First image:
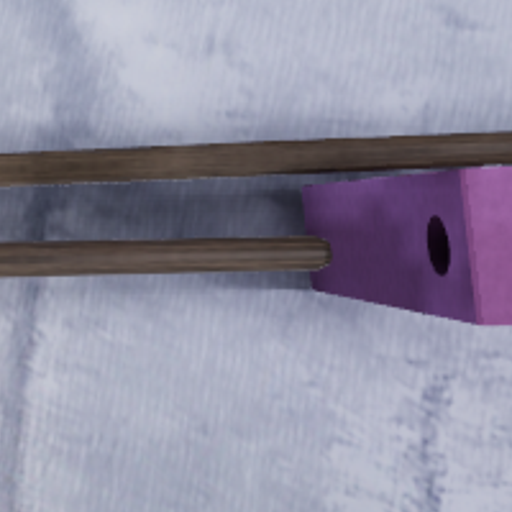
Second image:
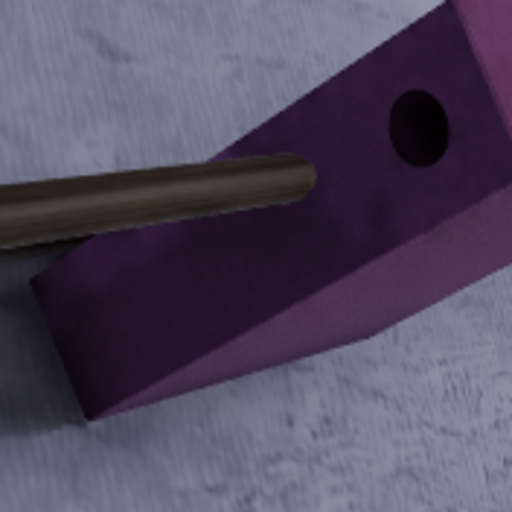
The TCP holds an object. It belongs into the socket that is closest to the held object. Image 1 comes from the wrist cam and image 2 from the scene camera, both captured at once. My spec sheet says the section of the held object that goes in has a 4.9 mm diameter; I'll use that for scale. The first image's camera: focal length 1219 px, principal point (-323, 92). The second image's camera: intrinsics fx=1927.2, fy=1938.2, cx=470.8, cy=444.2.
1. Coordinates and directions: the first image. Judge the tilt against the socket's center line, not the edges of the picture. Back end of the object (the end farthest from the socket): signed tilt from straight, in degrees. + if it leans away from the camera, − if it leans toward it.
-4.2°

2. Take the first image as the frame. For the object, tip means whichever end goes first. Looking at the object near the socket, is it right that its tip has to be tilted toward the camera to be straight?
Yes

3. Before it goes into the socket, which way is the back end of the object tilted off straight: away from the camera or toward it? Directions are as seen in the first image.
The back end is tilted 4.2° toward the camera.

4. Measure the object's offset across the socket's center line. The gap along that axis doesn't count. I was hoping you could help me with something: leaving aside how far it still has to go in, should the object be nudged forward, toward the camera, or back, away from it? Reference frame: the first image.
forward

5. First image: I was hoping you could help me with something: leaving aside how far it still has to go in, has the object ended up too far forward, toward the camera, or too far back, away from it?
back

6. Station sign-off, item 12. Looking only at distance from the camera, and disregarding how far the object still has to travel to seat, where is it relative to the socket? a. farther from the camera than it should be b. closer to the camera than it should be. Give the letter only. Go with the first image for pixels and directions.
a
